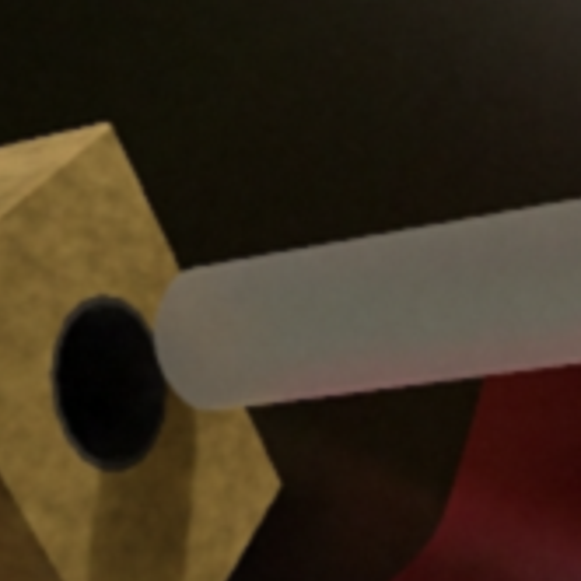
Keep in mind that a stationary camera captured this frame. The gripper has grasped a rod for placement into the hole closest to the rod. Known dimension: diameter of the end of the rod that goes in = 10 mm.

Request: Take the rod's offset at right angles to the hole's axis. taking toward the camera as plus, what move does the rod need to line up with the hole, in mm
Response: +5.9 mm

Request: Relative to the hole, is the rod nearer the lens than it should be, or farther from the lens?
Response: Farther

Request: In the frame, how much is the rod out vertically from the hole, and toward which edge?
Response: 2.0 mm, toward the top edge

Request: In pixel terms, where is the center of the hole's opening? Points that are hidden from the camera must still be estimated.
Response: (112, 382)

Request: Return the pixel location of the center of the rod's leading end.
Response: (190, 341)

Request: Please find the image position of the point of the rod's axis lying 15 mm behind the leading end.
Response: (382, 311)

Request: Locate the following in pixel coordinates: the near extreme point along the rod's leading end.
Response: (146, 346)

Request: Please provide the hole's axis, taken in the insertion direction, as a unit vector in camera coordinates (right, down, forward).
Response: [-0.93, 0.16, 0.34]

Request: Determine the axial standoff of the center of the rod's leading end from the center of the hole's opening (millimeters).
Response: 2.3

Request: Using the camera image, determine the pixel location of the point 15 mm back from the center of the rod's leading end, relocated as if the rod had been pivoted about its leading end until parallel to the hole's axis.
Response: (382, 311)

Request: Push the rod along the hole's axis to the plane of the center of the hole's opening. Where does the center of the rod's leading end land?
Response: (162, 345)
